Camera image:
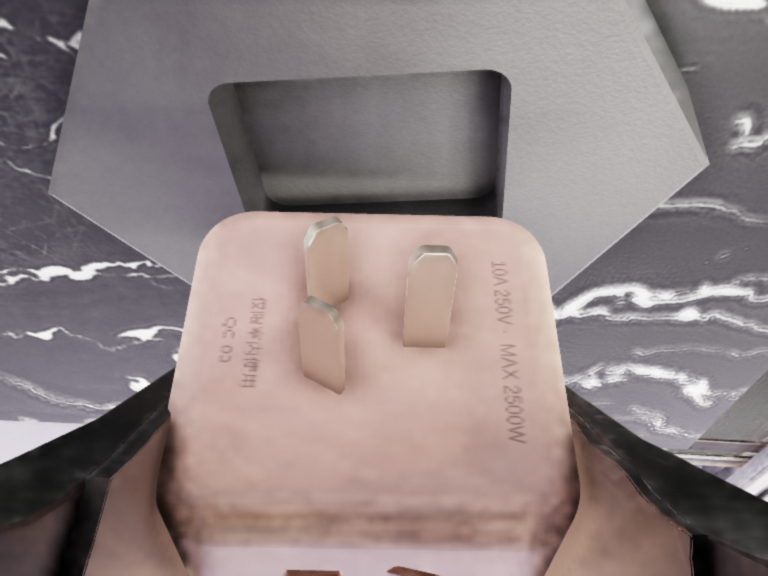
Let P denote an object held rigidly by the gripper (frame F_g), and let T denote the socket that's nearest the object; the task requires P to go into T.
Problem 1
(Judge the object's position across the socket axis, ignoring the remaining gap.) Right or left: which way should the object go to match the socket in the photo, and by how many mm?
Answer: Left, 1.0 mm
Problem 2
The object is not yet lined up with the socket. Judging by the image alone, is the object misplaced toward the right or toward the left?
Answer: Toward the right
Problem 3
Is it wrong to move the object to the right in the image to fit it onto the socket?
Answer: Yes
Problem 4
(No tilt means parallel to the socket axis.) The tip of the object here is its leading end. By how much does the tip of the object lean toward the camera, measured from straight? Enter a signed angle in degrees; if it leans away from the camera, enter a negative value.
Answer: -5°
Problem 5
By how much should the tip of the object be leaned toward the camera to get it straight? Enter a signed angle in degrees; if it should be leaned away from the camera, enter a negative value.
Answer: 5°
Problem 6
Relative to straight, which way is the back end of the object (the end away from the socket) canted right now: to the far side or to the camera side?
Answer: Camera side
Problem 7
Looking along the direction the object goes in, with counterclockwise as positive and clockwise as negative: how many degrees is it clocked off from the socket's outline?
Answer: -6°
